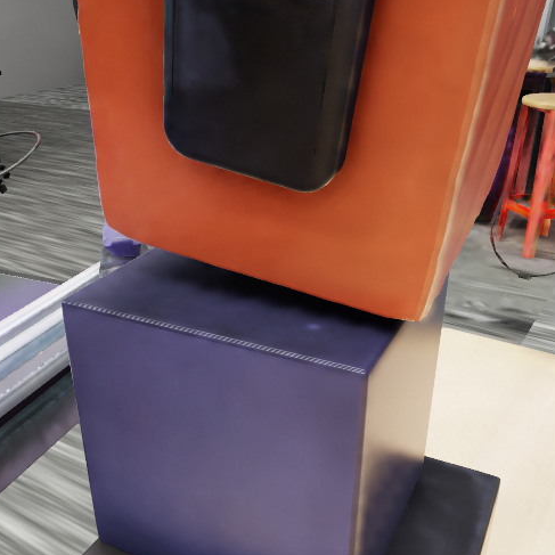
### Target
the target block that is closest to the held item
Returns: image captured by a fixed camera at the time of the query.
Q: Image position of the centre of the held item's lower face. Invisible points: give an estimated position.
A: (314, 206)
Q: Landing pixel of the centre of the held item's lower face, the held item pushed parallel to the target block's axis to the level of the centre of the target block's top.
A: (312, 257)
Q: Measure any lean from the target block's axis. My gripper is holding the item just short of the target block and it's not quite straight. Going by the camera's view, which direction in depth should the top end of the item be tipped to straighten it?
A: Away from the camera
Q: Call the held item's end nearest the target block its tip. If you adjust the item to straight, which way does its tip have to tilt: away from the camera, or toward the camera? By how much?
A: Toward the camera, 11 degrees
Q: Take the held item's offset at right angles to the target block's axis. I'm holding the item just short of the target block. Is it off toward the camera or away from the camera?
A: It's off away from the camera.
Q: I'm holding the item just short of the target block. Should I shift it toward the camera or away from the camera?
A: I should shift it toward the camera.
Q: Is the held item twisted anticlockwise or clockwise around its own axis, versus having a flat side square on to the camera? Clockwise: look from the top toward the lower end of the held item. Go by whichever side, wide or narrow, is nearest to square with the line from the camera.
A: clockwise
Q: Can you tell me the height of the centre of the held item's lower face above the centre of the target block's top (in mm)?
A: 9.1
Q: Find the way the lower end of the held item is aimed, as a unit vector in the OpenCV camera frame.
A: [-0.02, 0.78, 0.62]
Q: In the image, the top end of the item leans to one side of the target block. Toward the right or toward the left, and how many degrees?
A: Toward the right, 3°
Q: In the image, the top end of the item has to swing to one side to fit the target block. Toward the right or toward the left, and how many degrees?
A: Toward the left, 3°
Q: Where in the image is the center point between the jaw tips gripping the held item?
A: (324, 113)
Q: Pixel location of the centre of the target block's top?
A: (271, 270)
